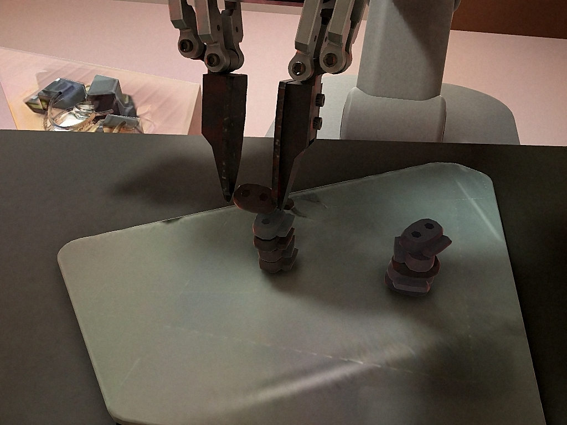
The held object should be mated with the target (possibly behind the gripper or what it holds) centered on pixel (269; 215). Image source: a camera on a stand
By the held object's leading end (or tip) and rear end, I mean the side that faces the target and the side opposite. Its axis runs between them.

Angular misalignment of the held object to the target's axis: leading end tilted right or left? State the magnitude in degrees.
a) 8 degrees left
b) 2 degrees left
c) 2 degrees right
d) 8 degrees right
d

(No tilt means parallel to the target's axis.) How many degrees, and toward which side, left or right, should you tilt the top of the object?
8 degrees, right

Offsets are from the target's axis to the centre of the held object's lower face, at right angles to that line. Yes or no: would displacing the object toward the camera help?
Yes

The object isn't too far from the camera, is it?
Yes, it is.

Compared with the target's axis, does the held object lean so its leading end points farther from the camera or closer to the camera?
farther

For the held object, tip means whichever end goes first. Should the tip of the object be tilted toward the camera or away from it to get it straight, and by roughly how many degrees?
Toward the camera, 23°

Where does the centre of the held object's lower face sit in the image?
[257, 202]

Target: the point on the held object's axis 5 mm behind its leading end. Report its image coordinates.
[255, 197]

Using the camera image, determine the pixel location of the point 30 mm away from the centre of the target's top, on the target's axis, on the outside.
[267, 165]

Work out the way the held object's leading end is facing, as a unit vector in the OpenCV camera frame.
[0.13, 0.45, 0.88]

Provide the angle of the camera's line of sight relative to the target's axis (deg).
50

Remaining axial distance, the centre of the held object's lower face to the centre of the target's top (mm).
6.0 mm

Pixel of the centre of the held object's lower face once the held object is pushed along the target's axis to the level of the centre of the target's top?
[257, 211]

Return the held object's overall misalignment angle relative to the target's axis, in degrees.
24
